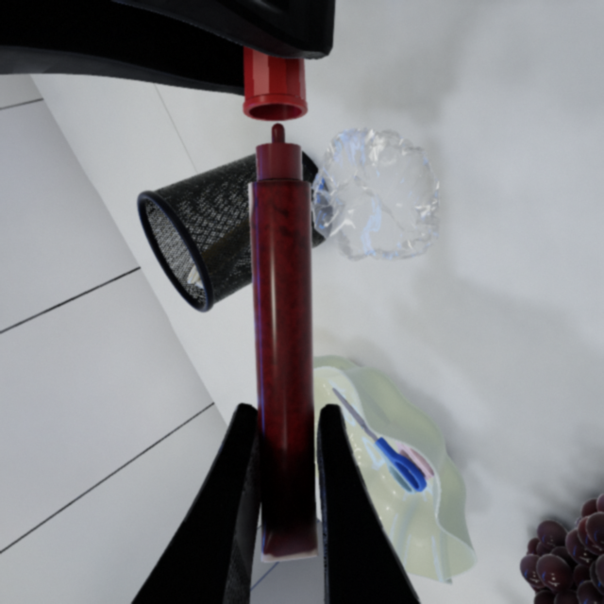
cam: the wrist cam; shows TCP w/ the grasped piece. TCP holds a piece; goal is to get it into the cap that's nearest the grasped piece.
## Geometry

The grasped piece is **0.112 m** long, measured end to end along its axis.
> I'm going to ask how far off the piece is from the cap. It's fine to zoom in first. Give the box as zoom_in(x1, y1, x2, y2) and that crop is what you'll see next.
zoom_in(150, 40, 380, 270)
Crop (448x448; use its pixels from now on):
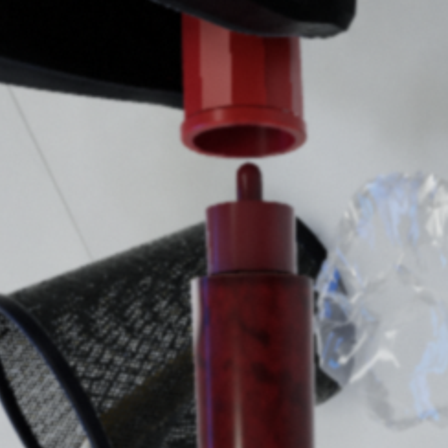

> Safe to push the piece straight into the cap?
Yes. It's lined up and straight, so guide it straight in.

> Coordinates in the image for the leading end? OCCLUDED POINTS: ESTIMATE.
x=248, y=162

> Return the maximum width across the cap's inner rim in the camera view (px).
103 px

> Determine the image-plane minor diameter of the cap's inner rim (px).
31 px

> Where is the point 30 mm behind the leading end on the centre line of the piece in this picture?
x=256, y=423

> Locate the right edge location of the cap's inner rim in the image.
x=295, y=140

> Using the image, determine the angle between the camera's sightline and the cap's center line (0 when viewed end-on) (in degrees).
74.3°

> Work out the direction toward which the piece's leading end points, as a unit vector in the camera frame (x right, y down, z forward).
[-0.02, -0.99, -0.17]

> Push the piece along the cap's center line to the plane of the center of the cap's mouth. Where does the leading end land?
x=248, y=141

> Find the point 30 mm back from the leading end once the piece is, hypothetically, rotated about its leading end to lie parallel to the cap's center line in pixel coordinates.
x=258, y=422

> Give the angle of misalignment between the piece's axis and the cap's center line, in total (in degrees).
0.7°
